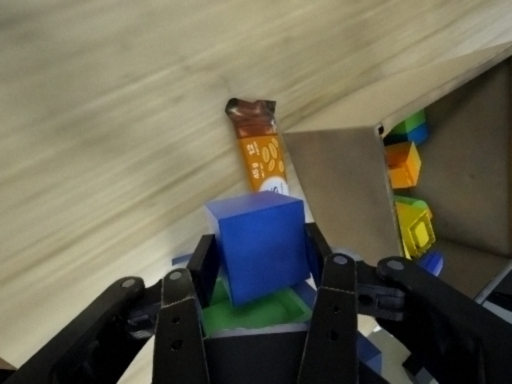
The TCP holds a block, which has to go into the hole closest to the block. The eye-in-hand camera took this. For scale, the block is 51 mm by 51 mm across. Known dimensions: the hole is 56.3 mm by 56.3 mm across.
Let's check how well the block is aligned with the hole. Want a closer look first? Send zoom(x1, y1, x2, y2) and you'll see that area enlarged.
zoom(140, 114, 410, 384)
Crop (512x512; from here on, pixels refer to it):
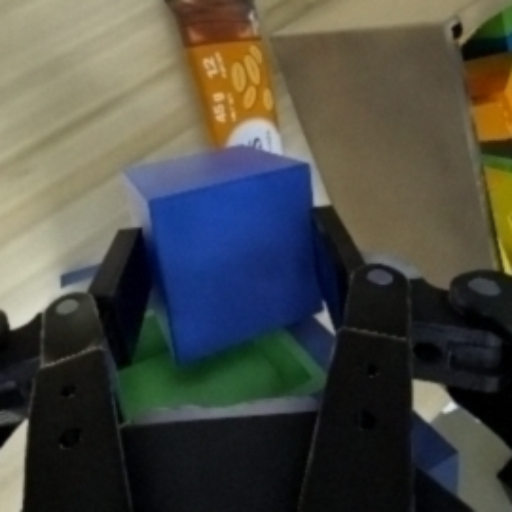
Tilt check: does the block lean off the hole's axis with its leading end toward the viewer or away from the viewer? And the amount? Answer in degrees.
4 deg toward
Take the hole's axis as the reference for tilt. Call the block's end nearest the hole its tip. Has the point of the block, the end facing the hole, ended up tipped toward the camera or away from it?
Toward the camera
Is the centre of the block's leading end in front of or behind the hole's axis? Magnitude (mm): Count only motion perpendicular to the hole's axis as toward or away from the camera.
15.0 mm behind
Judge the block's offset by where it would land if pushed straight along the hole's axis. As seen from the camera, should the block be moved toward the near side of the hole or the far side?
near
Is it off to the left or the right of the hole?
right
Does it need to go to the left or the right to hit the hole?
left
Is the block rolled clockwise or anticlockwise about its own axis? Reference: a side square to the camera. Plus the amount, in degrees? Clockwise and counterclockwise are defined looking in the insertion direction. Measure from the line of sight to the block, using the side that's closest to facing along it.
17 deg anticlockwise
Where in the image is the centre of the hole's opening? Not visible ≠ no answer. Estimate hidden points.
(193, 354)
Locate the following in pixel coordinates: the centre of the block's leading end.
(225, 300)
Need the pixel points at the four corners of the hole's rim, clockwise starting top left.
(96, 335), (234, 286), (313, 378), (123, 468)
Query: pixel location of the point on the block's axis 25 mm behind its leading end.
(216, 236)
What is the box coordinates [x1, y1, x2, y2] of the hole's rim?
[96, 286, 313, 468]
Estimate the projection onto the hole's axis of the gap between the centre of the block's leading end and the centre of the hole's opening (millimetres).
7.5
